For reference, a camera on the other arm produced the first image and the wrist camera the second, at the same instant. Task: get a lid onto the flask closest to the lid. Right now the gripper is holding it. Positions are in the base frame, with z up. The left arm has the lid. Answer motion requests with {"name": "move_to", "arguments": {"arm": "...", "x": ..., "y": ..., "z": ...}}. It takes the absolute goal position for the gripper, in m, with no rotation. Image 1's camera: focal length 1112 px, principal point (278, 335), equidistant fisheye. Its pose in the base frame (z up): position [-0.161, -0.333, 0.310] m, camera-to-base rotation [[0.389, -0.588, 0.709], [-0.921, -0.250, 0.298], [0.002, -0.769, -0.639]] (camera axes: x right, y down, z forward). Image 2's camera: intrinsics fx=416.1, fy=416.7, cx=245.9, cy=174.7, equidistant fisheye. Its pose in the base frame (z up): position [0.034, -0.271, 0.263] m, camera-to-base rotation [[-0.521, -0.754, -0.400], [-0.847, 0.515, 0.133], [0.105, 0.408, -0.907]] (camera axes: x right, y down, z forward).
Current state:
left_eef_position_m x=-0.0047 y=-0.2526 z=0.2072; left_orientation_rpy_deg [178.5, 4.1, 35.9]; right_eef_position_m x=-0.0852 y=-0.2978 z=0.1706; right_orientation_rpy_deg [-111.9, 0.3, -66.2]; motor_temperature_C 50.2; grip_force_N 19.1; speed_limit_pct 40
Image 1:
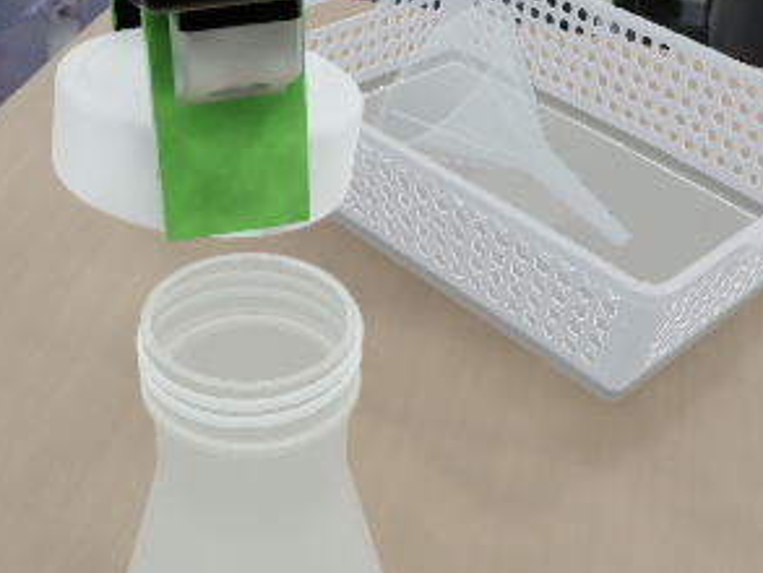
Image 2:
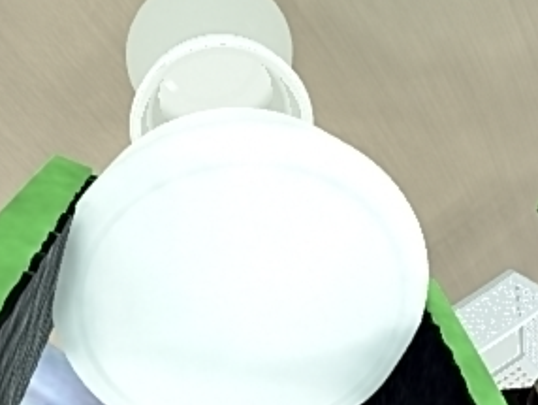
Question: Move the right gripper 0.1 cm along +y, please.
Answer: {"name": "move_to", "arguments": {"arm": "right", "x": -0.0852, "y": -0.2968, "z": 0.1706}}

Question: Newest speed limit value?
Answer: 40%
